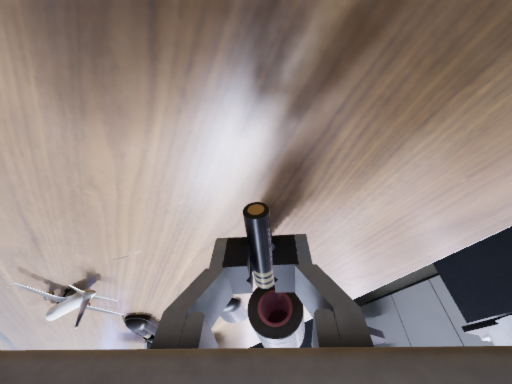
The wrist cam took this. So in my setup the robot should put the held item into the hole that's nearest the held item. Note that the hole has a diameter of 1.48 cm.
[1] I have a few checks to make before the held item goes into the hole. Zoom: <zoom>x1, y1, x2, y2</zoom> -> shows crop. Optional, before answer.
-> <zoom>200, 220, 340, 360</zoom>
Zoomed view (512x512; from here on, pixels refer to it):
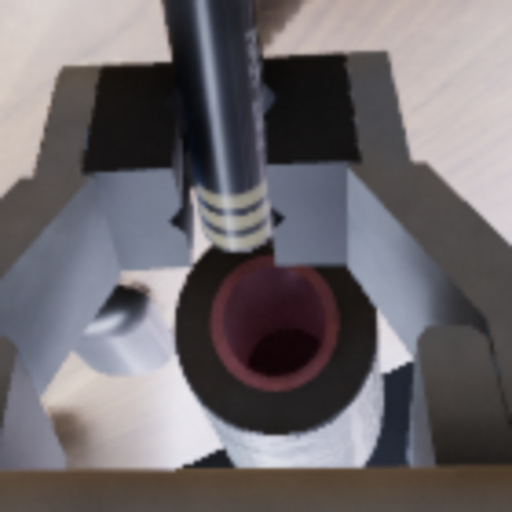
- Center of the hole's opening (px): [273, 319]
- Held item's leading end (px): [239, 223]
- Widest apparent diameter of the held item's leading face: 77 px
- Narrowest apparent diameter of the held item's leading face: 67 px
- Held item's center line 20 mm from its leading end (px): [225, 121]
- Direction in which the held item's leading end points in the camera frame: [0.11, 0.83, 0.55]
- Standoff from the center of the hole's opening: 18.6 mm
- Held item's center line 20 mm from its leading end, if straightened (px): [216, 149]
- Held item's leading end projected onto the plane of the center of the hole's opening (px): [255, 278]
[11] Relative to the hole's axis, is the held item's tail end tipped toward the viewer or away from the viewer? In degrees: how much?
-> 10° away
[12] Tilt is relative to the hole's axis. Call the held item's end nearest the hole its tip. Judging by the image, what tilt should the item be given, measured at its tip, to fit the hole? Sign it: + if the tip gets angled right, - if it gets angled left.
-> 6°
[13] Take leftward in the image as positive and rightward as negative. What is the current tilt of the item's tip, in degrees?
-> 6°
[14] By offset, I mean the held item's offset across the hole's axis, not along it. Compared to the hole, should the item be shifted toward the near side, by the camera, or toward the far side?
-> Toward the near side, 6.3 mm.
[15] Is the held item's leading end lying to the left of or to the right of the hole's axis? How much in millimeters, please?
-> 0.8 mm left
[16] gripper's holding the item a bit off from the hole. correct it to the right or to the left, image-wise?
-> to the right
